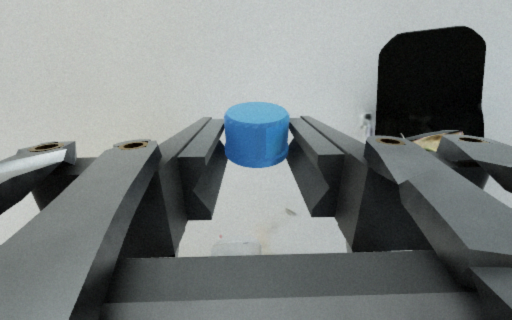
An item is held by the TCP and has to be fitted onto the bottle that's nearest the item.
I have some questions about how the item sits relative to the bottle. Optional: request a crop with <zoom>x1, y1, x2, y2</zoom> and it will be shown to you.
<zoom>160, 70, 370, 280</zoom>
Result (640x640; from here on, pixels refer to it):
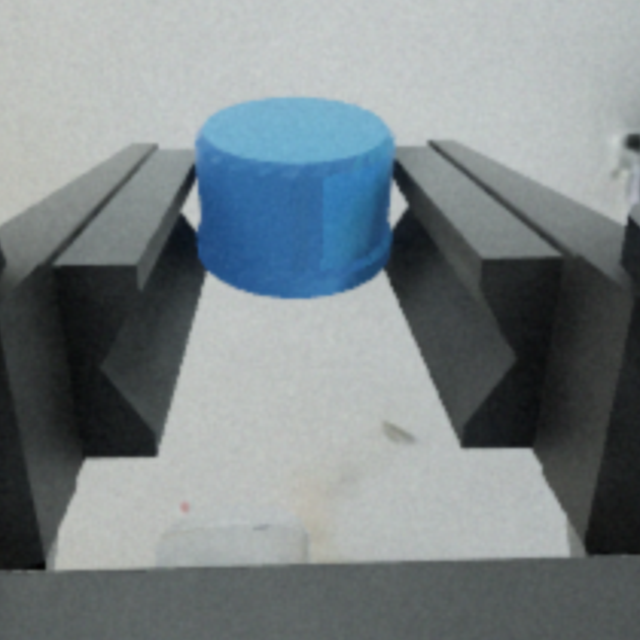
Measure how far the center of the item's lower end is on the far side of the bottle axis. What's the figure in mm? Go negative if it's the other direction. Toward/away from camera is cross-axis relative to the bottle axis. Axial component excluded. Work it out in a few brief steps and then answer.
Bottom at (294, 243), bottle at (233, 540)
Gap along the axis ≈ 49.5 mm
Pushed straight on, it lands at (305, 517)
Its miss has a component of 18.0 px further from the camera
Scale that way ≈ 2.93 px/mm
Offset = 18.0 / 2.93 = 6.1 mm
=> 6.1
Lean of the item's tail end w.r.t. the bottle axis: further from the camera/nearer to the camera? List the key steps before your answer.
If it were straight, the item would be seen about 86° from end-on
It's seen about 59° from end-on
Its tail end leans 86 - 59 = 27° nearer to the camera, so its bottom points further from the camera
=> nearer
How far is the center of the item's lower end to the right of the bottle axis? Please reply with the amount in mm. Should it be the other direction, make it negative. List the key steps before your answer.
Bottom at (294, 243), bottle at (233, 540)
Gap along the axis ≈ 49.5 mm
Pushed straight on, it lands at (305, 517)
Its miss has a component of 73.2 px to the right
Scale that way ≈ 5.72 px/mm
Offset = 73.2 / 5.72 = 12.8 mm
=> 12.8
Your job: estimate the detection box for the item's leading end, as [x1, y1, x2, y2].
[198, 200, 390, 299]
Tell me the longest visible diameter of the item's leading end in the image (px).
193 px
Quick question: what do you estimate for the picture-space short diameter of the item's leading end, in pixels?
99 px
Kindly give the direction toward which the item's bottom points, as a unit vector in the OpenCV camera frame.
[0.00, 0.83, 0.55]
